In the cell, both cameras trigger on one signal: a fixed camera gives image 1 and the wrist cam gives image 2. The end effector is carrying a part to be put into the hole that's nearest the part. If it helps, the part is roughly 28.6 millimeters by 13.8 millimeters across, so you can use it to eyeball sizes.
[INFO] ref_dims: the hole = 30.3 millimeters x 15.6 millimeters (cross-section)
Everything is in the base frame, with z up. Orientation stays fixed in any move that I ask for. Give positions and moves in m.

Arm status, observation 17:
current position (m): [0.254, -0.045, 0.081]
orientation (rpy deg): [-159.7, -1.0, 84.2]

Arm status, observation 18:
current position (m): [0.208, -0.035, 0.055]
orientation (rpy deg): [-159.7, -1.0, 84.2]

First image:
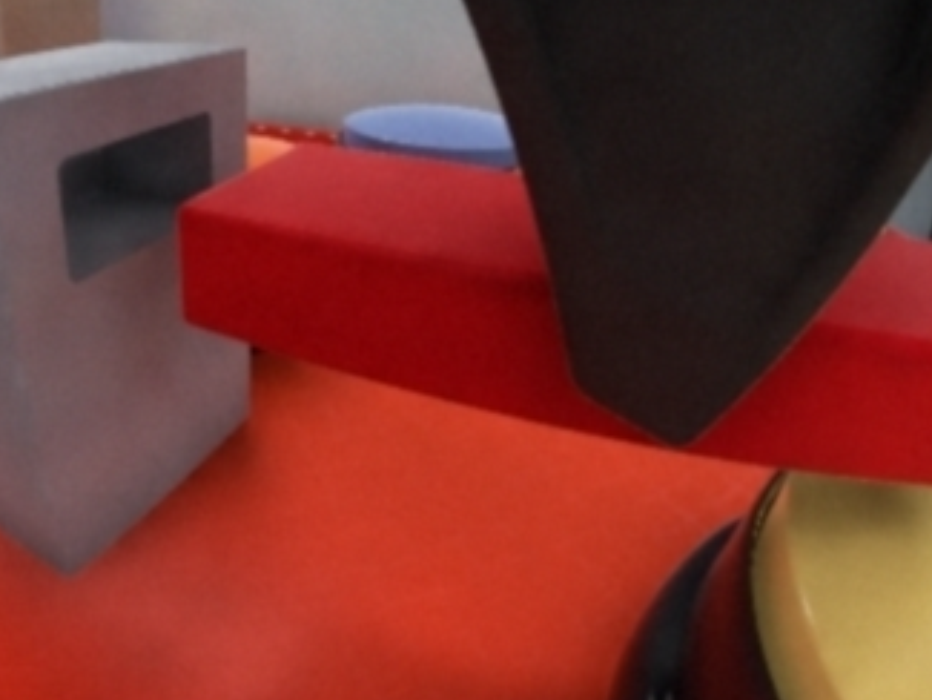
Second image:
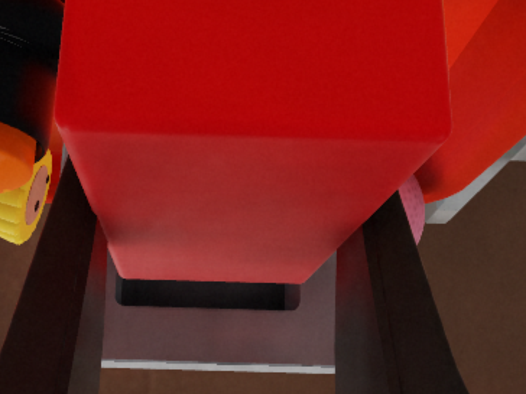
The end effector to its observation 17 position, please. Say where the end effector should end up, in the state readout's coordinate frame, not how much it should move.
[0.254, -0.045, 0.081]
